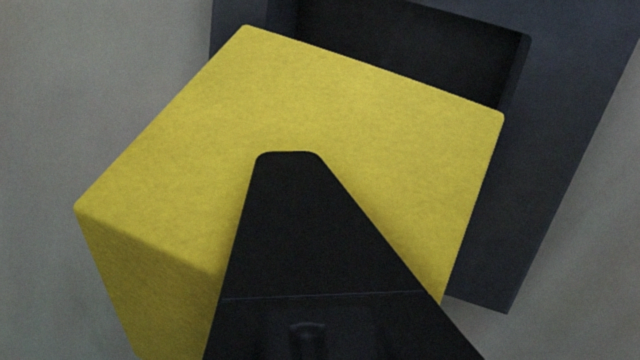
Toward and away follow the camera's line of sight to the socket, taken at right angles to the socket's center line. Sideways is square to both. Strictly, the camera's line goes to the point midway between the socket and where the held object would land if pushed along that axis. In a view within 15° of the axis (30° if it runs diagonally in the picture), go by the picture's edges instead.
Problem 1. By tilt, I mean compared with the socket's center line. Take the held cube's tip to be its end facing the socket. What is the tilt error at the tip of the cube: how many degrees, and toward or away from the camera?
19° toward the camera

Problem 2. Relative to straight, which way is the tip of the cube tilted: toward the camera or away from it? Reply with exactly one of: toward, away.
toward

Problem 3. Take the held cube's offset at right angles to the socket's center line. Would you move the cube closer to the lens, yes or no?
Yes

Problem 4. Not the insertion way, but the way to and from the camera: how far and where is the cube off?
4.6 mm too far from the camera

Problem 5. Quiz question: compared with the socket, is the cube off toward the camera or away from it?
Away from it

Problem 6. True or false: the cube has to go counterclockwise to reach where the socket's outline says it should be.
True.
